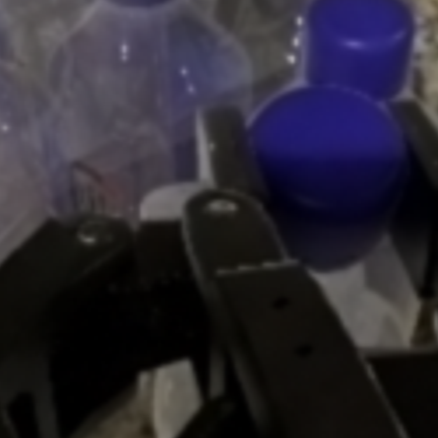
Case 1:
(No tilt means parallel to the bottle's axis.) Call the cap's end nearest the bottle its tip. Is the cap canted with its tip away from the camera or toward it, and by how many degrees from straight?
Tip away from the camera, 9.0°

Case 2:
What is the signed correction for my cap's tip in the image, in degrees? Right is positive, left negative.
4.9°

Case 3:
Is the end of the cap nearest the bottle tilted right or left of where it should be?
left

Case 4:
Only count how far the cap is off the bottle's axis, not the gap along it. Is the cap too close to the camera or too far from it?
Too far

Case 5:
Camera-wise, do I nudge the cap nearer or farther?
nearer
